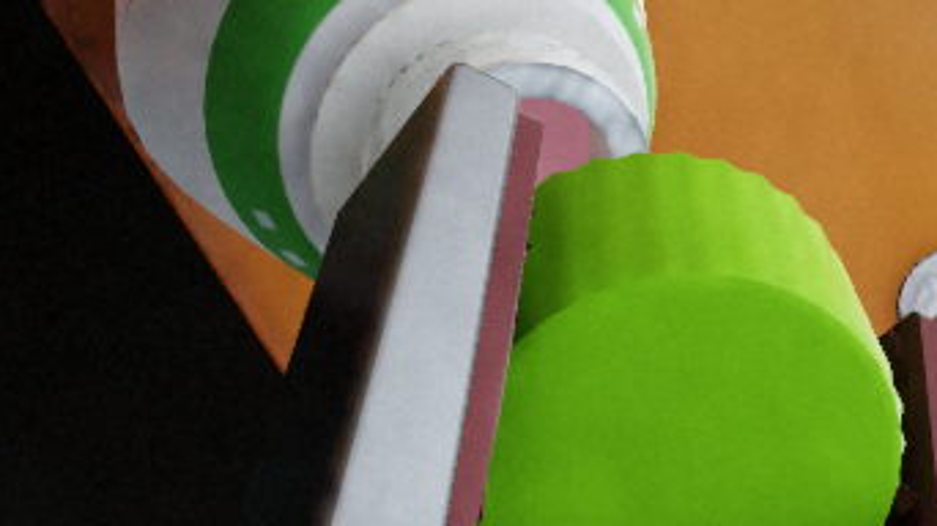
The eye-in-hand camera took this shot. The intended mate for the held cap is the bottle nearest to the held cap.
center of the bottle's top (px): (524, 195)
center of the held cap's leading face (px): (643, 347)
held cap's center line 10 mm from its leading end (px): (663, 425)
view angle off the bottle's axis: 23.8°
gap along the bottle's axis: 33 mm
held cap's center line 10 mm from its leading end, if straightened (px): (691, 405)
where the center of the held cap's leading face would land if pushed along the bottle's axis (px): (523, 204)
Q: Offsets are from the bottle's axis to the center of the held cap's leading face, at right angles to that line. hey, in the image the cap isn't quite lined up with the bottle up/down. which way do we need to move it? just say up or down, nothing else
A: up
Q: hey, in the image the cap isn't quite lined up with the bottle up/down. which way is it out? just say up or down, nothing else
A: down
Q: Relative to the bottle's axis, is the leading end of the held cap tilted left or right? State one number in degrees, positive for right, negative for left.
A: 11.1
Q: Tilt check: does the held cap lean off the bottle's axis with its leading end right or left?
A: right
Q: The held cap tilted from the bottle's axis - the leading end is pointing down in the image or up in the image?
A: up
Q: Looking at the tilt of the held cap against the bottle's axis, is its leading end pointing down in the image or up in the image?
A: up
